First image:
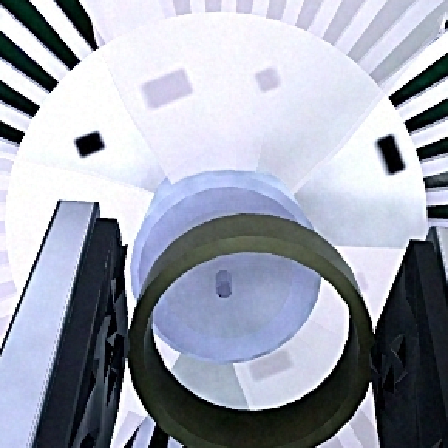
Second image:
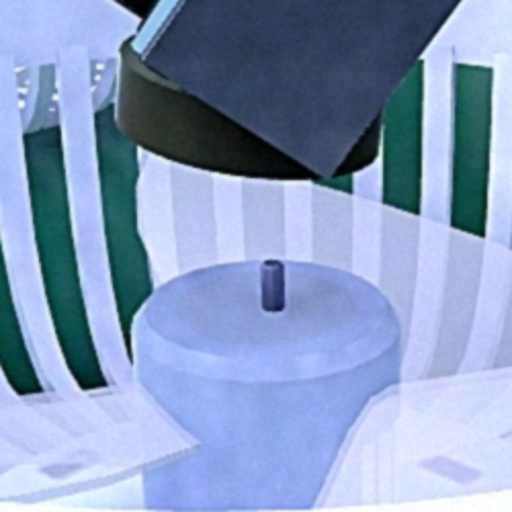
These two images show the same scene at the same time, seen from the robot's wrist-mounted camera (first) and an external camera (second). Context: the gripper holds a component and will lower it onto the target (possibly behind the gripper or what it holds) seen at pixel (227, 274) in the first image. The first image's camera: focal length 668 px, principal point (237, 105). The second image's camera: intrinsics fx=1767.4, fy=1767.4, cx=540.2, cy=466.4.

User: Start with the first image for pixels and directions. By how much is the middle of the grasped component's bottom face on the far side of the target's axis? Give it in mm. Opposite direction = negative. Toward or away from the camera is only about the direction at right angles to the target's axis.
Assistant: -0.1
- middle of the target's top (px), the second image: (266, 306)
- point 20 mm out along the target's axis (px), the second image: (260, 137)
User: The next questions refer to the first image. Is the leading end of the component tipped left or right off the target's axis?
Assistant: right
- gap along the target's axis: 19.9 mm
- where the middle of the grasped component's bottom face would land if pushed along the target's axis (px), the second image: (255, 299)
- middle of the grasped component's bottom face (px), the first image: (250, 321)
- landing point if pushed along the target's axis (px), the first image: (242, 271)
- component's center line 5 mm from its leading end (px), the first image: (250, 342)
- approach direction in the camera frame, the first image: [-0.05, -0.06, 1.00]
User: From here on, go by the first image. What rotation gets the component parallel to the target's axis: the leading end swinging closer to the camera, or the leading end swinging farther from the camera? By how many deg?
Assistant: farther, 6°
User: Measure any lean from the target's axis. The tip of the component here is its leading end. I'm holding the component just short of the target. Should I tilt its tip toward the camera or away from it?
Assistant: Away from the camera.
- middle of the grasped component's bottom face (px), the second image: (249, 132)
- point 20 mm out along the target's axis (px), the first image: (232, 324)
